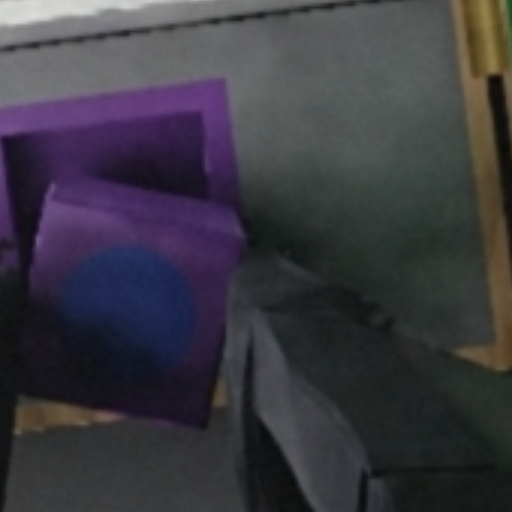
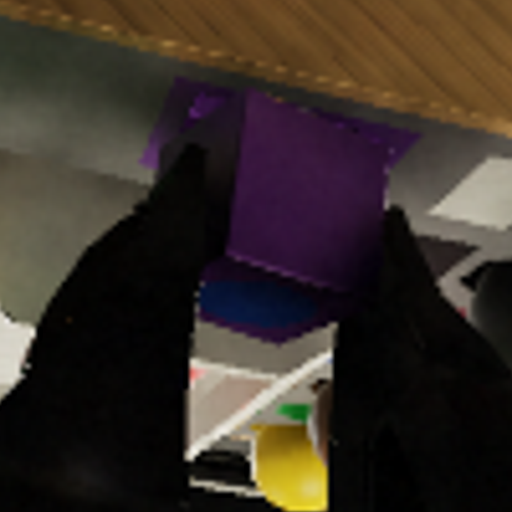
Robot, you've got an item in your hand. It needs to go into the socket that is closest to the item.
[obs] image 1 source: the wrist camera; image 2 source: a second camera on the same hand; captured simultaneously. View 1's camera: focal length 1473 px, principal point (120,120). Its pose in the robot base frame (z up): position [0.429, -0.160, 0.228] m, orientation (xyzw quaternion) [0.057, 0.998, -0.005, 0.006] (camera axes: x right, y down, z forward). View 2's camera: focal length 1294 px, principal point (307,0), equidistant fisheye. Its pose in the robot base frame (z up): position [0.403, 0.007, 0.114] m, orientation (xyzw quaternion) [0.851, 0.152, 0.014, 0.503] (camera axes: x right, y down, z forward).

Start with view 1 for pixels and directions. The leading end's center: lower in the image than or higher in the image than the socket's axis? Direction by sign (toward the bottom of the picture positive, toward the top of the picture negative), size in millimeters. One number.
6.3
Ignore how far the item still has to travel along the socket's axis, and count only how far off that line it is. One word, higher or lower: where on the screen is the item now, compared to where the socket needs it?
lower
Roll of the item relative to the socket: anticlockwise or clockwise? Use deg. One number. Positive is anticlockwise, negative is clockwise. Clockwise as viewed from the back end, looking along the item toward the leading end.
-18
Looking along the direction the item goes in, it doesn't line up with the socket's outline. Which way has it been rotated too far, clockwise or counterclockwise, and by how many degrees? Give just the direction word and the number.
clockwise 18
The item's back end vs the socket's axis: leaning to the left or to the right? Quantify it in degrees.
0°
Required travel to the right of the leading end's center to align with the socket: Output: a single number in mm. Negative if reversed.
-2.0
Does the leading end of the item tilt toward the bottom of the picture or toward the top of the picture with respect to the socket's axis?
Up
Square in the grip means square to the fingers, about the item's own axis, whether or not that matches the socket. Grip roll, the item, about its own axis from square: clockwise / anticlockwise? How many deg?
11° clockwise
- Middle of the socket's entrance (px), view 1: (112,223)
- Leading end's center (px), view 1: (128,276)
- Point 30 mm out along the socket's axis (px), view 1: (107,241)
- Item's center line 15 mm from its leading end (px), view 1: (127,302)
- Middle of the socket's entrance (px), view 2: (272,150)
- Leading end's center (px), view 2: (273,145)
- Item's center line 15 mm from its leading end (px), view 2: (260,251)
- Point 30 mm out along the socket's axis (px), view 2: (238,366)
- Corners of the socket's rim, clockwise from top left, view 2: (199,92), (392,139), (335,200), (164,160)
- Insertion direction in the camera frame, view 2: [0.13, -0.86, 0.49]
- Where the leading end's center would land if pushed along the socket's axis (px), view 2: (275,131)
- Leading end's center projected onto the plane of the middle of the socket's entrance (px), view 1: (128,274)
